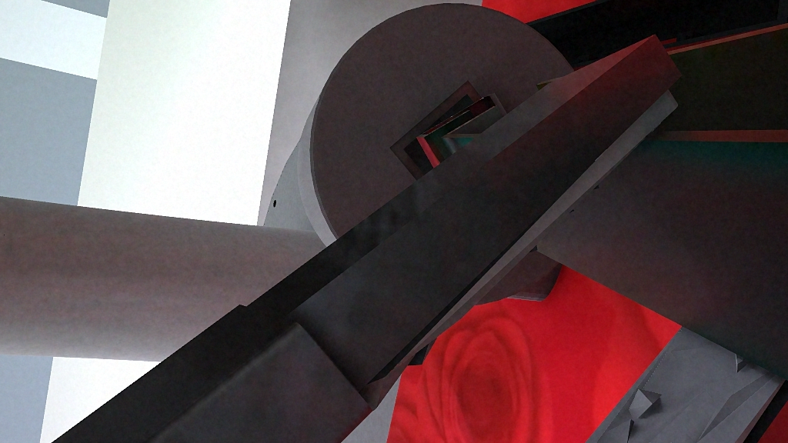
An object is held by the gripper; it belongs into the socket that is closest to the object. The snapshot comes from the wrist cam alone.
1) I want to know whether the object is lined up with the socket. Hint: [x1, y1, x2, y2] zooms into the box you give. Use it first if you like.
[290, 10, 530, 250]
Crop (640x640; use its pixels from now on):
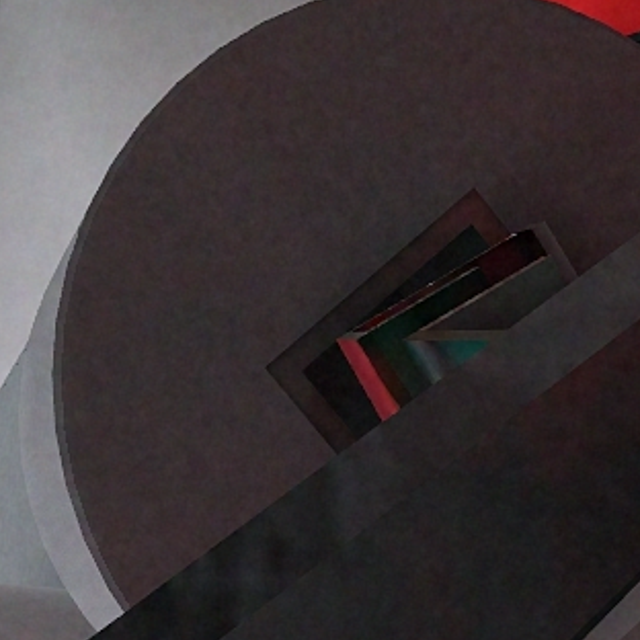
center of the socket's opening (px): (460, 386)
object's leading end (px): (487, 380)
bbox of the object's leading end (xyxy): [336, 224, 635, 533]
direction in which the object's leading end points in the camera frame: [-0.12, -0.13, 0.98]
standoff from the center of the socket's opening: 4.4 mm
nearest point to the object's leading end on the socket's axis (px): (473, 382)
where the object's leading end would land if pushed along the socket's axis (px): (474, 384)
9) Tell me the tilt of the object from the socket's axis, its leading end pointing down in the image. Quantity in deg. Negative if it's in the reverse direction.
-5
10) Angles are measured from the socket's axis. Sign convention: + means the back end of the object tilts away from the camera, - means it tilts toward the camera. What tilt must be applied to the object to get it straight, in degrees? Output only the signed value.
+7
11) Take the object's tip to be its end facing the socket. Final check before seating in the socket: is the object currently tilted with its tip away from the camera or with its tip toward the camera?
It is tilted with its tip 7° away from the camera.
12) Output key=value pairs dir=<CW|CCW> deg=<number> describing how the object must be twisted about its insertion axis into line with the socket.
dir=CCW deg=10
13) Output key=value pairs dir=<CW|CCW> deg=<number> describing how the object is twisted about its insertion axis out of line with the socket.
dir=CW deg=10
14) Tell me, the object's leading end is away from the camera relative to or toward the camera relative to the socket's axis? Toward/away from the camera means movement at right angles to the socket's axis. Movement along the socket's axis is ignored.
away
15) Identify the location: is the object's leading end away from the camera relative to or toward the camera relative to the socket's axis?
away
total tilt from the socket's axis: 9 degrees
